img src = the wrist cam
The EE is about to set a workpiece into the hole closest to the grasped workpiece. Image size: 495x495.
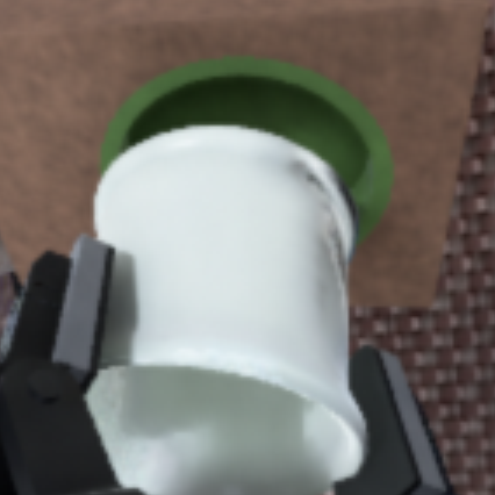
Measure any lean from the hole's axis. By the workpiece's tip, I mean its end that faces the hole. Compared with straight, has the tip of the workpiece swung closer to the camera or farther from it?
closer
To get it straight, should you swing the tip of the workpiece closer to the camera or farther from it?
farther
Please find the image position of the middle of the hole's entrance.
[242, 184]
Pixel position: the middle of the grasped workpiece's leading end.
[224, 221]
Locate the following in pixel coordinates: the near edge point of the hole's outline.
[256, 74]
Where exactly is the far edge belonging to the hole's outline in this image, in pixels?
[230, 269]
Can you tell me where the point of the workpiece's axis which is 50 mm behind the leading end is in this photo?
[201, 398]
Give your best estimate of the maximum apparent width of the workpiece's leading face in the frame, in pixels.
260 px
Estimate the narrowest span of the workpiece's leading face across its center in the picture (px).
174 px
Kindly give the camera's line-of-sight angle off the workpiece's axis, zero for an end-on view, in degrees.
48°
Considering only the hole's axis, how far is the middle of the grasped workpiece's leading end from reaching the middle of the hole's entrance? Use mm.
15 mm
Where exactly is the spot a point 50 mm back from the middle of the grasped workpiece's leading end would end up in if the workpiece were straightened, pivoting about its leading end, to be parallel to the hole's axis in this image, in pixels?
[202, 390]
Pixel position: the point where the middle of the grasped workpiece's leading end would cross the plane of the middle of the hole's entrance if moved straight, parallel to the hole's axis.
[229, 182]
